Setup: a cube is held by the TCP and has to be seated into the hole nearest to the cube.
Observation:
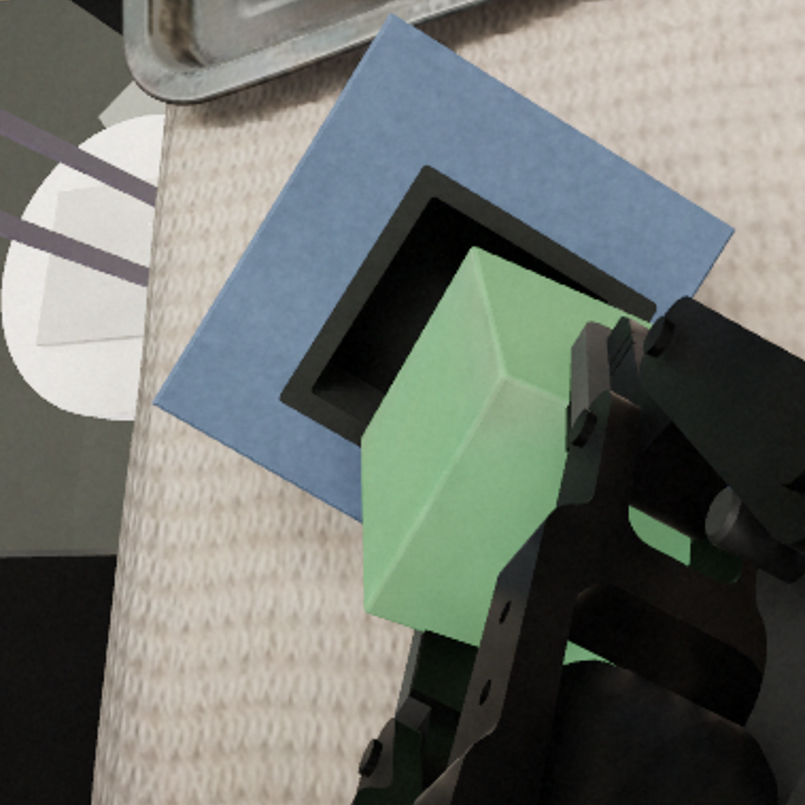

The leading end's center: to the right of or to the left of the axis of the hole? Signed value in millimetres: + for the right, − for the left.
10

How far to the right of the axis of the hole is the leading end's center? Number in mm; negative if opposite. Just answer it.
10

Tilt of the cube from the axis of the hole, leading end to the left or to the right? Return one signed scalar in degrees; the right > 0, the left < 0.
-3.2

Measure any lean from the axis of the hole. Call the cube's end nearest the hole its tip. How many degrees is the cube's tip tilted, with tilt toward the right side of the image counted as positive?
-3.2°

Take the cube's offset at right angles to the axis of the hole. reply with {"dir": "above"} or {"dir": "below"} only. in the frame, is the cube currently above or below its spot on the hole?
{"dir": "below"}

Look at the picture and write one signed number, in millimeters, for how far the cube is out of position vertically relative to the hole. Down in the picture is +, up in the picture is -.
+5 mm

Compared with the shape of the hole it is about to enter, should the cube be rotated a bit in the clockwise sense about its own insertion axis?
Yes

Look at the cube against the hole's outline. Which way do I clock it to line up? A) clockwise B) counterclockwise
A

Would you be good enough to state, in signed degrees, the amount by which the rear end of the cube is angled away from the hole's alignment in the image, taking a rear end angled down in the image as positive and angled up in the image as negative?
+16.9°

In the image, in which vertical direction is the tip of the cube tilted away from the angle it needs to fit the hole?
Up
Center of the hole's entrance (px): [470, 352]
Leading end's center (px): [520, 387]
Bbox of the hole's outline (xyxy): [309, 193, 628, 506]
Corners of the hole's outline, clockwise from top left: [432, 193], [628, 313], [507, 506], [309, 391]
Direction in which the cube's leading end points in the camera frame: [-0.12, -0.36, 0.93]

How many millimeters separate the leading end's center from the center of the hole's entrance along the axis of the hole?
Unclear from nearly end-on: roughly 8 to 31 mm. A side view would settle it.
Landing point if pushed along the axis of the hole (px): [515, 372]
